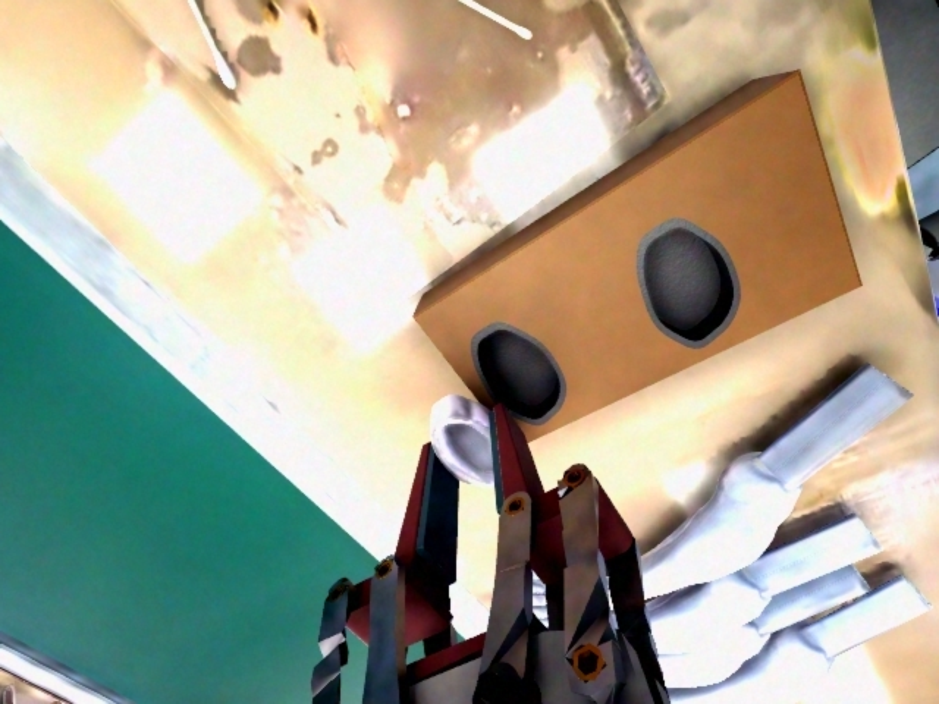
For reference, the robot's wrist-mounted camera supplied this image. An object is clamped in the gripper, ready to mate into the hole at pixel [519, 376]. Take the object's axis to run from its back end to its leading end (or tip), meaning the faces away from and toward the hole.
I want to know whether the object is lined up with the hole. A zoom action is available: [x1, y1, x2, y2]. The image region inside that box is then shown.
[360, 240, 650, 530]
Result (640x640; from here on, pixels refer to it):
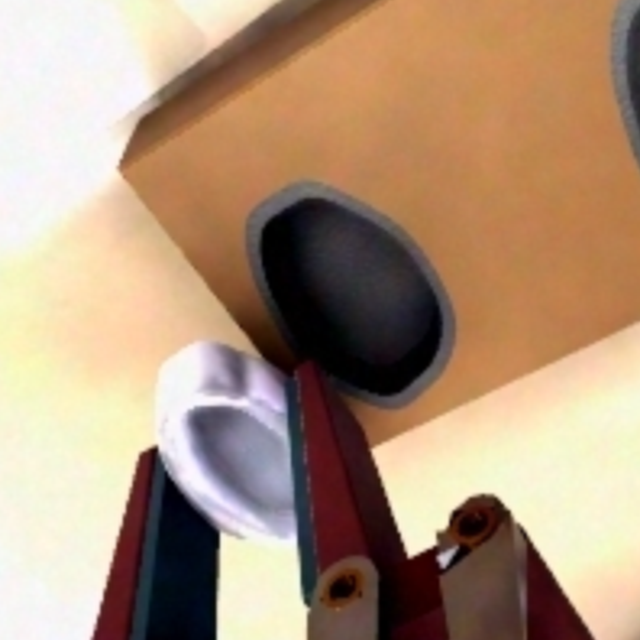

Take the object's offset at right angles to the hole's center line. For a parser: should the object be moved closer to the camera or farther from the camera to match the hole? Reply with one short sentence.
It should be moved closer to the camera.

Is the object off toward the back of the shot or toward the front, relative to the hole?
Toward the back

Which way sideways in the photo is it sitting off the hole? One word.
left

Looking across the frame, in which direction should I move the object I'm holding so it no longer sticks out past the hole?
To the right.

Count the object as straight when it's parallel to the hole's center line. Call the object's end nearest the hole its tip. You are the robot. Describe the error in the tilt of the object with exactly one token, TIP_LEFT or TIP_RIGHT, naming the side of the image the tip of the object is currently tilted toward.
TIP_LEFT

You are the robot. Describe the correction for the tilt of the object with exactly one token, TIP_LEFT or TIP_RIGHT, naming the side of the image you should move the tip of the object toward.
TIP_RIGHT

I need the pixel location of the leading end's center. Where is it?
(246, 422)

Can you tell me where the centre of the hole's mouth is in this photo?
(353, 300)

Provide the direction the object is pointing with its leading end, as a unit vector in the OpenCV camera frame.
[-0.09, -0.50, 0.86]

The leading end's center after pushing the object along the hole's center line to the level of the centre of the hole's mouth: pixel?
(248, 405)
